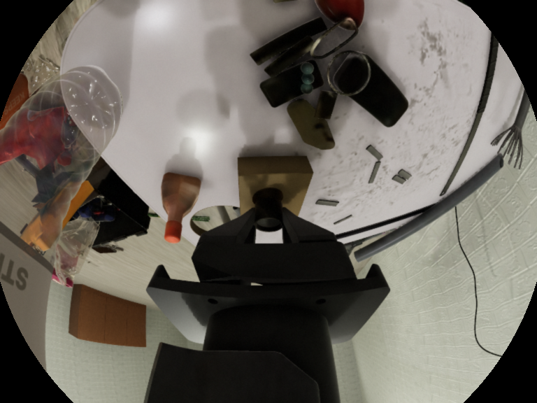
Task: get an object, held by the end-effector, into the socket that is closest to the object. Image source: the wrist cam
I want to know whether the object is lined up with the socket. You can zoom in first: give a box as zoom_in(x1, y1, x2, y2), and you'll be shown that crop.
zoom_in(230, 140, 330, 240)
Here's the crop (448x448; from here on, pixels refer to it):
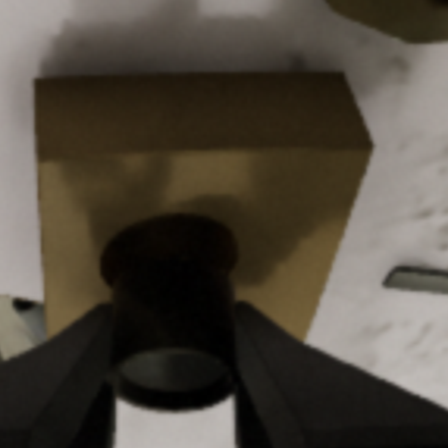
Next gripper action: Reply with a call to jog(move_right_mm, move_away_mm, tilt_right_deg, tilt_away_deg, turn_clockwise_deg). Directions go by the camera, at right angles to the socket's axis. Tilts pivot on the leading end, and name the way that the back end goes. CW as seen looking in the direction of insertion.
jog(0.3, -7.5, 8, 0, 0)
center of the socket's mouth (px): (169,260)
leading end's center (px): (173,294)
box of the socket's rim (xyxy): [99, 213, 239, 302]
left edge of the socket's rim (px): (99,272)
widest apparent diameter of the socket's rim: 141 px
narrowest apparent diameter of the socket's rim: 87 px
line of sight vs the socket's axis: 52.2°
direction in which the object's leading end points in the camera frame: [0.00, -0.81, 0.59]
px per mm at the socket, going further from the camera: 3.3
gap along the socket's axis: 2.5 mm
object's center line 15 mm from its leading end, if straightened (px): (184,361)
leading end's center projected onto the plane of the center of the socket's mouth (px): (171,284)
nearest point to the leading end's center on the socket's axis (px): (171,271)
